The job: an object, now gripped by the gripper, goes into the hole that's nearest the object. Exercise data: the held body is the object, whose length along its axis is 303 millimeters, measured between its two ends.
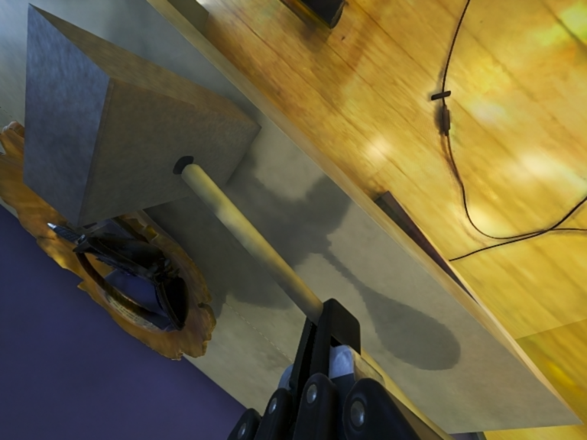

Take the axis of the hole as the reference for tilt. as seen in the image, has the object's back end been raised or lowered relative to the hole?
it's been lowered.
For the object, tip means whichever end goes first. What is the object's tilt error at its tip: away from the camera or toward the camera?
The tip is off by 6° away from the camera.
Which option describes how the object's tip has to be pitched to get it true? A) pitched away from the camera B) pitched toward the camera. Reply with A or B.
B
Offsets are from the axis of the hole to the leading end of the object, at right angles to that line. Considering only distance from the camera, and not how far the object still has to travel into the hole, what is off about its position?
It is too close to the camera
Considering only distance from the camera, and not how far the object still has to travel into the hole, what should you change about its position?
Move it farther from the camera
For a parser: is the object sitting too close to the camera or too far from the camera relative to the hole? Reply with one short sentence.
It is too close to the camera.
